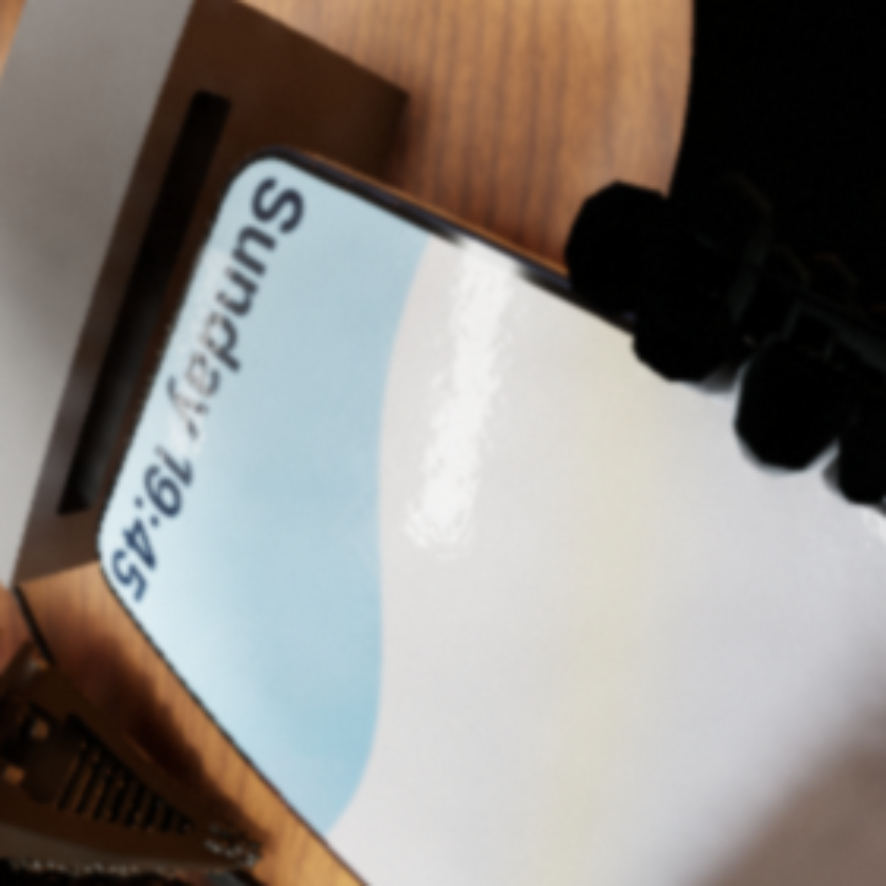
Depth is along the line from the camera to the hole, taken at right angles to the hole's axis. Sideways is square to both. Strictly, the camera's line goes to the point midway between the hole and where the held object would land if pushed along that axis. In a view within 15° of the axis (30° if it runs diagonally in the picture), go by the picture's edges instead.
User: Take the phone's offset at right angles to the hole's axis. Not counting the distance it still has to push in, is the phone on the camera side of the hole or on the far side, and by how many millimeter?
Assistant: On the far side, 1.3 mm.

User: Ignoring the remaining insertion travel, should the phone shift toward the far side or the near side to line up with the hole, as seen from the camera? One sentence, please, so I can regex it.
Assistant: It should shift toward the near side.

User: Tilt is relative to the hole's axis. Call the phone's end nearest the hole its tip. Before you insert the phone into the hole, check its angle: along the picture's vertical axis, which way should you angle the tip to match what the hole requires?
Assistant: Down

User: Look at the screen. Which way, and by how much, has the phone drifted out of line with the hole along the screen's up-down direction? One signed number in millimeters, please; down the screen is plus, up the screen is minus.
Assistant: +2.0 mm

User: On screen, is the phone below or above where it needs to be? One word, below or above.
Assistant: below

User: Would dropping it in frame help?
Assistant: No

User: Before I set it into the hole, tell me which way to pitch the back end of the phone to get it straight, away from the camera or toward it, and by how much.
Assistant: Away from the camera by 8°
